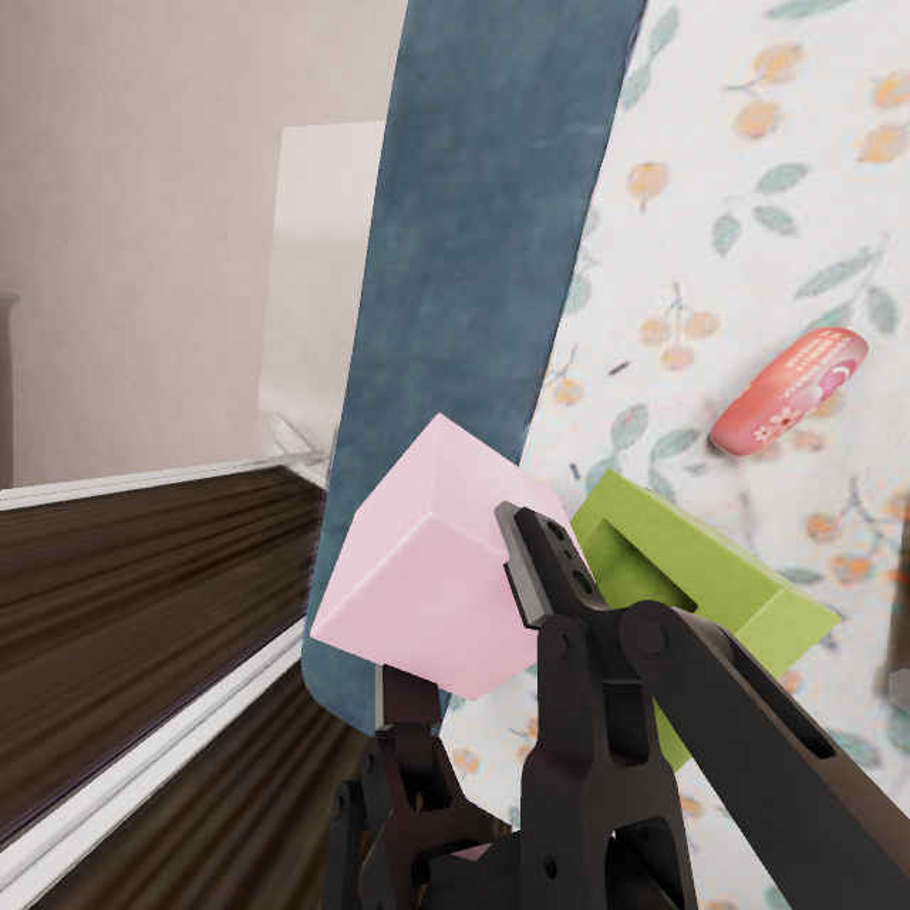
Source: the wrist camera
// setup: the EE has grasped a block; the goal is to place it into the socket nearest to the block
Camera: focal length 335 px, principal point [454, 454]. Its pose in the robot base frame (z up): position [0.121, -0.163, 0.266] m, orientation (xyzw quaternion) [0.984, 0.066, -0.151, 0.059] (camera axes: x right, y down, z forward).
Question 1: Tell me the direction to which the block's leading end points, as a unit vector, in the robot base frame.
[0.74, -0.46, -0.49]
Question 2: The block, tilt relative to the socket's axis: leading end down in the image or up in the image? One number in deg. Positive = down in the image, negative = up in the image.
7
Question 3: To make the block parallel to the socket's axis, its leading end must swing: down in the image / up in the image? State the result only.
up
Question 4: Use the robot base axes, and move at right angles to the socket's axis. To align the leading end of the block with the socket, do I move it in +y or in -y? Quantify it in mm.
+y, 2.0 mm
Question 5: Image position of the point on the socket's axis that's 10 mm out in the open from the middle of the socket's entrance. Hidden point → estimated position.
[585, 601]
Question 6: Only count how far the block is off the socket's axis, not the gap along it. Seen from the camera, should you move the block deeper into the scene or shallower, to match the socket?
Deeper
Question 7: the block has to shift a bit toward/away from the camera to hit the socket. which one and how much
away, 6.1 mm
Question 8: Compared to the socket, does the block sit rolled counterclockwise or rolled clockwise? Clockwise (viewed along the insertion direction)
clockwise
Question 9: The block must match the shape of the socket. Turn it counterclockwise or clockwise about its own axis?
counterclockwise
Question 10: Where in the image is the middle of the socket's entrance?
[599, 606]
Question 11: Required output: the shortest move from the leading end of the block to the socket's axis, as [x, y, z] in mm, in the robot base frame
[-3.5, 2.0, -6.3]
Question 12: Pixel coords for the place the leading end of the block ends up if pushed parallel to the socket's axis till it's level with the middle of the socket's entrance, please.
[607, 619]
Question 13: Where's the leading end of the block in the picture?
[519, 588]
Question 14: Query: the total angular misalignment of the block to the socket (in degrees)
7°
